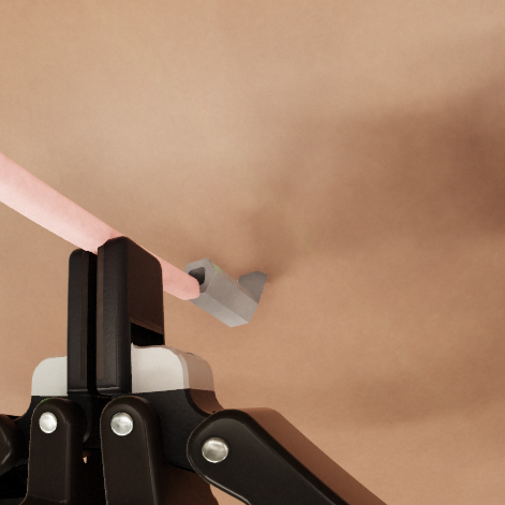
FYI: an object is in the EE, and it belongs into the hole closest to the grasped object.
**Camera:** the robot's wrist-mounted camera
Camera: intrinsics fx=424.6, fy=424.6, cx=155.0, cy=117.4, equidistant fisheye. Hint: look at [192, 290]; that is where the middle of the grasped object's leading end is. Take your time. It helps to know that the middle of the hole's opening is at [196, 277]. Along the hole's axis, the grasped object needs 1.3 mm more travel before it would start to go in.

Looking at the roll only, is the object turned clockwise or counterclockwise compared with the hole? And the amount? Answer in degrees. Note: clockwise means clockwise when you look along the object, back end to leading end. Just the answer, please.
0.7° counterclockwise
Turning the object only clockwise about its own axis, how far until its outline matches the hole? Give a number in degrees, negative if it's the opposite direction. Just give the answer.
0.7
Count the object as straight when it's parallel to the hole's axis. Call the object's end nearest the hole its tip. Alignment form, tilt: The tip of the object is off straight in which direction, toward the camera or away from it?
The tip is off straight by 19.5° away from the camera.
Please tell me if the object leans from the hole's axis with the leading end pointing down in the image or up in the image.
up
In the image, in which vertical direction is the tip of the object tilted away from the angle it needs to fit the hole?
Up
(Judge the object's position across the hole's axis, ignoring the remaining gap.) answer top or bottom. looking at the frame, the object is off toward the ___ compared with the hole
bottom
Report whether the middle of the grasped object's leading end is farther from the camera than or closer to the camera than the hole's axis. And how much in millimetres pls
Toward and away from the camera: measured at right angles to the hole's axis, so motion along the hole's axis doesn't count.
4 mm closer
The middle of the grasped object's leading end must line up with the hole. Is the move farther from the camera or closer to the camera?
farther
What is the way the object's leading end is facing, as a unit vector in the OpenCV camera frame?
[0.45, 0.54, 0.71]
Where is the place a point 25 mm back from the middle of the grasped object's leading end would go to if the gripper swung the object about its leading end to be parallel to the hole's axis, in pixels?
[148, 260]
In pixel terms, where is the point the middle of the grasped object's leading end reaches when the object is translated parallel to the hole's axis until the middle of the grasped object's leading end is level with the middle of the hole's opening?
[194, 292]
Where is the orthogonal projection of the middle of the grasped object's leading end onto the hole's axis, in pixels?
[194, 275]
